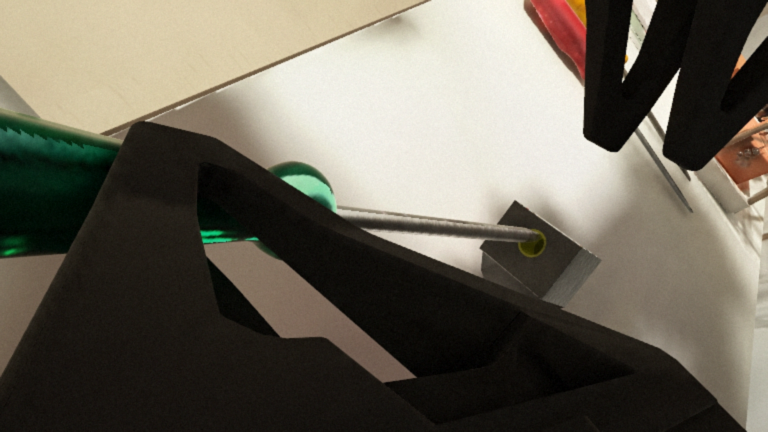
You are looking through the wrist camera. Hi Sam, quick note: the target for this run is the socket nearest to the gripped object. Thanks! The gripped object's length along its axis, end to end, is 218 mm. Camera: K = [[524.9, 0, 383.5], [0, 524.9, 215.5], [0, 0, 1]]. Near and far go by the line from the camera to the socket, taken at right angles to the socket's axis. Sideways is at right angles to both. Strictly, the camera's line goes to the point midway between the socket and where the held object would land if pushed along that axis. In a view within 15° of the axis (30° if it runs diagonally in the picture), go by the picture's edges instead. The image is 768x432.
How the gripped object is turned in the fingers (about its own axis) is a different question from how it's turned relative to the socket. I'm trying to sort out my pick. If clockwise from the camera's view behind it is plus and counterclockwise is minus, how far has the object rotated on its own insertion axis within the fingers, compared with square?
-19°
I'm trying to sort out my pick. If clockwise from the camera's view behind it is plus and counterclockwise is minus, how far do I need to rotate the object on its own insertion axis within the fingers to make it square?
19°
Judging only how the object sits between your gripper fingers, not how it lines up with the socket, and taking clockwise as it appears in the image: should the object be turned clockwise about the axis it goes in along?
Yes
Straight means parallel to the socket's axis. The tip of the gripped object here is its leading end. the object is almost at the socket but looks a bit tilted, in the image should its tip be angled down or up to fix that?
its tip should be angled down.
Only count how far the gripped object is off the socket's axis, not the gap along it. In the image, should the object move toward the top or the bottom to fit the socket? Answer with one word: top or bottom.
bottom
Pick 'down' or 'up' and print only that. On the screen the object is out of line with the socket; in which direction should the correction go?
down
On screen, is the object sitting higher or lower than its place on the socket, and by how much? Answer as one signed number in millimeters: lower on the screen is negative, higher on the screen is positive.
+3.8 mm
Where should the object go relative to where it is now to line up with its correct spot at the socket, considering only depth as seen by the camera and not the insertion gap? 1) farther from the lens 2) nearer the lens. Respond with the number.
1
